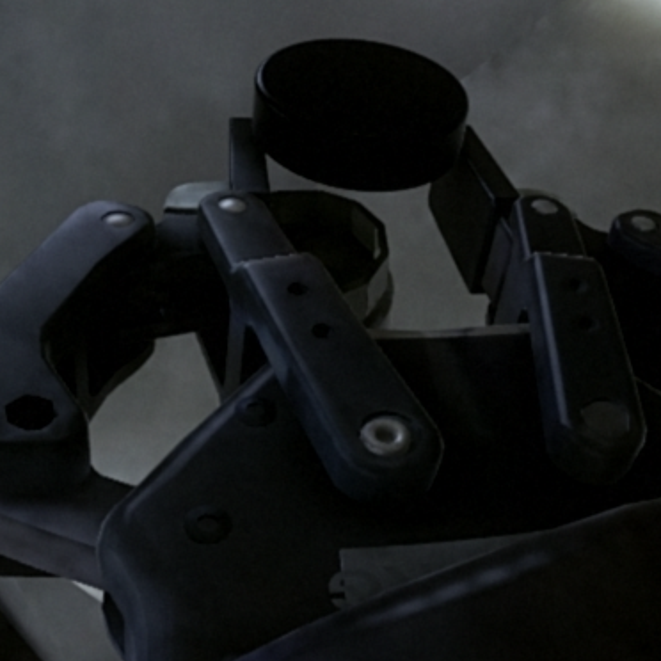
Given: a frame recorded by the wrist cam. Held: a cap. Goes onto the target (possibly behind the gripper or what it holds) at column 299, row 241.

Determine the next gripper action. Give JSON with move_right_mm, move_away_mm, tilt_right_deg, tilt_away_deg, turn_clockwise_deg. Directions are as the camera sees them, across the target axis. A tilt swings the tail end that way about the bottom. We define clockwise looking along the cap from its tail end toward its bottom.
{"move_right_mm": -12.2, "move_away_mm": -12.8, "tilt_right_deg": -6, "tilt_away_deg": 0, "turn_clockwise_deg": 0}
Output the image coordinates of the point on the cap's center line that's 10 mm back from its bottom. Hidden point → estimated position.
(362, 90)
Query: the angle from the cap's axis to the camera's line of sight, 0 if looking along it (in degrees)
60 degrees
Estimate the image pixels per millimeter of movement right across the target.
4.6
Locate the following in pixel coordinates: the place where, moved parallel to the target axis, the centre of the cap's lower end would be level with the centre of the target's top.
(354, 206)
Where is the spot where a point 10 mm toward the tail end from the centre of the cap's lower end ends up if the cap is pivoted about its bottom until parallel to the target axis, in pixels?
(357, 89)
